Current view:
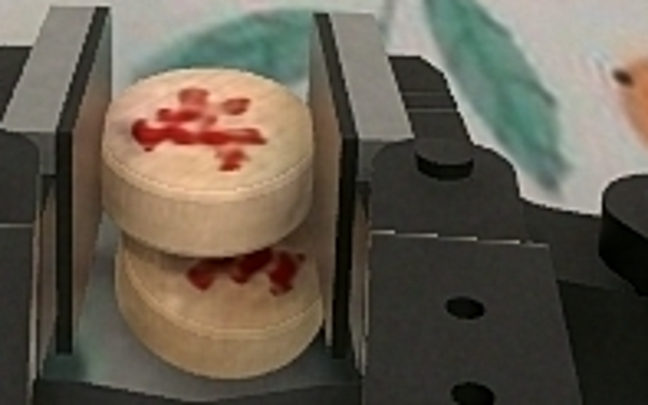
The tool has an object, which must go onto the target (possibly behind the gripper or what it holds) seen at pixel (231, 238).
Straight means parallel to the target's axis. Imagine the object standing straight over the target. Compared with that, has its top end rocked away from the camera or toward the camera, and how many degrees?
Away from the camera, 10 degrees.
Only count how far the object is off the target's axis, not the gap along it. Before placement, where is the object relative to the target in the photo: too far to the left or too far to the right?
It's too far to the left.
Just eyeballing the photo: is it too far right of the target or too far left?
It's too far left.
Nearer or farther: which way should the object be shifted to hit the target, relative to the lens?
Nearer
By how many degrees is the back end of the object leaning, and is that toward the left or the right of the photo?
8°, toward the left.
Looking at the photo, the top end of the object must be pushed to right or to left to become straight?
right
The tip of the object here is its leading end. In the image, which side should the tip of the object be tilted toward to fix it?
Left
